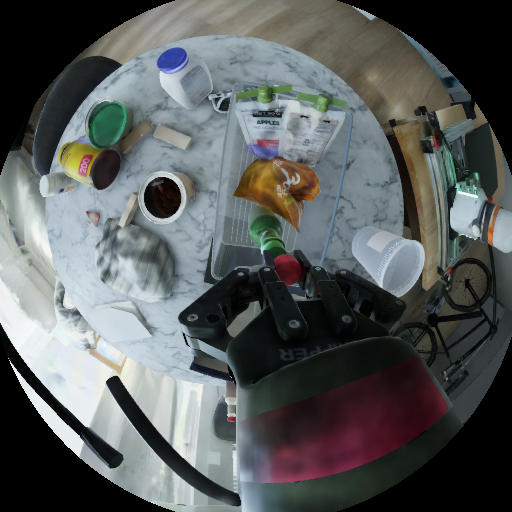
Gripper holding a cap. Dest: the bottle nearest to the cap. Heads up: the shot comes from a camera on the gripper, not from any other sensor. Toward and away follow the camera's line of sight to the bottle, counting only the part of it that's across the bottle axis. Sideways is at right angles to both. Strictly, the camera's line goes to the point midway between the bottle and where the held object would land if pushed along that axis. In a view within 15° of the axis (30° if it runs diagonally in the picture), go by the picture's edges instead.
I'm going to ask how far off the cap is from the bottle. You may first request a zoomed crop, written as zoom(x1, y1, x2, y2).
zoom(240, 210, 340, 310)
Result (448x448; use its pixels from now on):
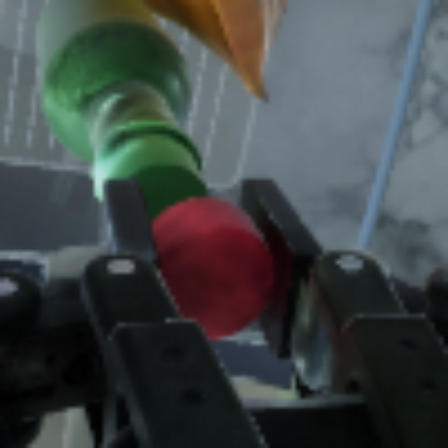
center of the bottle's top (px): (162,209)
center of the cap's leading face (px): (199,253)
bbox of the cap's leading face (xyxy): [138, 196, 258, 306]
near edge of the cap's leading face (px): (178,201)
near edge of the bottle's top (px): (144,167)
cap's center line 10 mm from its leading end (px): (210,278)
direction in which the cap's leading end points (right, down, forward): [-0.07, -0.41, 0.91]
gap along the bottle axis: 19 mm
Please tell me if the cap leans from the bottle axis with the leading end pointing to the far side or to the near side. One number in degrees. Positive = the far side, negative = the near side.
0
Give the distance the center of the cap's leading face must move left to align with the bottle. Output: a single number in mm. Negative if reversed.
4
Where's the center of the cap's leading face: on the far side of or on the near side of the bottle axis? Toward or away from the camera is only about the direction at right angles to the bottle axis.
far side
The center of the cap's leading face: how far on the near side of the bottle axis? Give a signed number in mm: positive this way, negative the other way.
-2
